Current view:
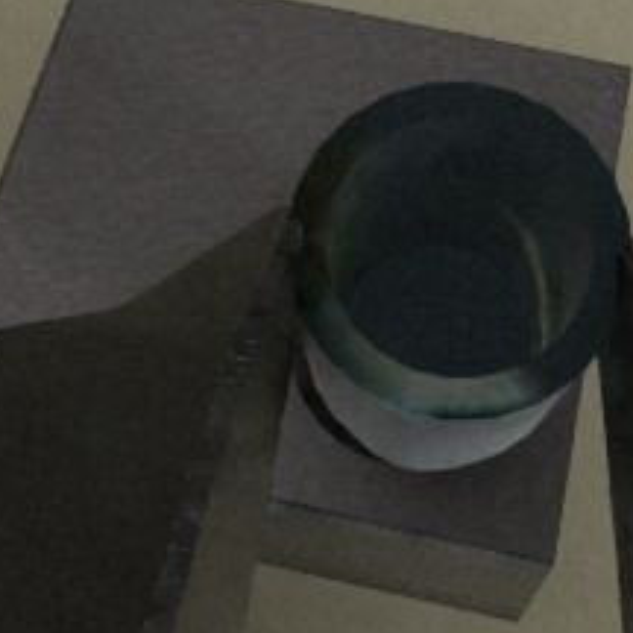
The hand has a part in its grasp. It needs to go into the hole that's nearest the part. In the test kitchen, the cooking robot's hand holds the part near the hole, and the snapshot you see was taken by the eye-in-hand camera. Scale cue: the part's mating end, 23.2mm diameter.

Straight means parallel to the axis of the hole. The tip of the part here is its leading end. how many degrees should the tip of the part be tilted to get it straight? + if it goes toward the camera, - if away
+7.1°
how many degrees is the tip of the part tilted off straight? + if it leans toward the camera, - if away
-7.1°
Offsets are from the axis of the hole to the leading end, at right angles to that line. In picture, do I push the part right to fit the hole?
No
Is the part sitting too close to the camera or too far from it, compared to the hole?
Too close
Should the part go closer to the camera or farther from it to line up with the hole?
Farther
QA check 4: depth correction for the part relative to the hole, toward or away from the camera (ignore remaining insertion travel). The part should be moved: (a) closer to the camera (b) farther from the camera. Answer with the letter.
b
